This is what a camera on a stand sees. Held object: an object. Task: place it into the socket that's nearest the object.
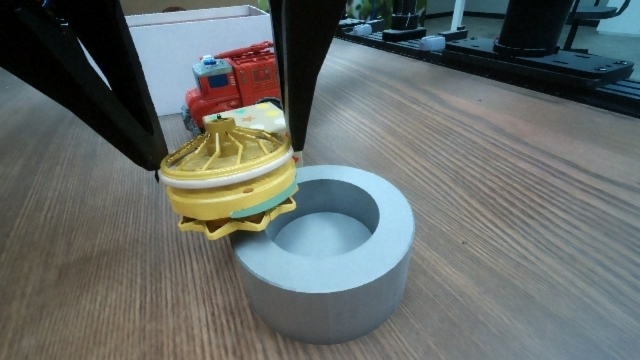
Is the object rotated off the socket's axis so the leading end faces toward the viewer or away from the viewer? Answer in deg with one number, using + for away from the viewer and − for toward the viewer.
-11
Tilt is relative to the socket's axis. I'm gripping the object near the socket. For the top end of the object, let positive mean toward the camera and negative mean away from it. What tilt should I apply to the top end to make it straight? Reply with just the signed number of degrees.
11
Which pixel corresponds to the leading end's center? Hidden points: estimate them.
[241, 204]
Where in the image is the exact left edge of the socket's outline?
[262, 222]
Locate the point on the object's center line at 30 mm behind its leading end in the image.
[223, 135]
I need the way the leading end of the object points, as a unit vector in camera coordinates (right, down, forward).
[0.11, 0.90, 0.41]
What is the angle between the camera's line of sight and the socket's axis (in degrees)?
49°
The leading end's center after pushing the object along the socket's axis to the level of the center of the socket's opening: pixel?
[246, 222]
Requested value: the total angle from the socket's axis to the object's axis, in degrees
11°
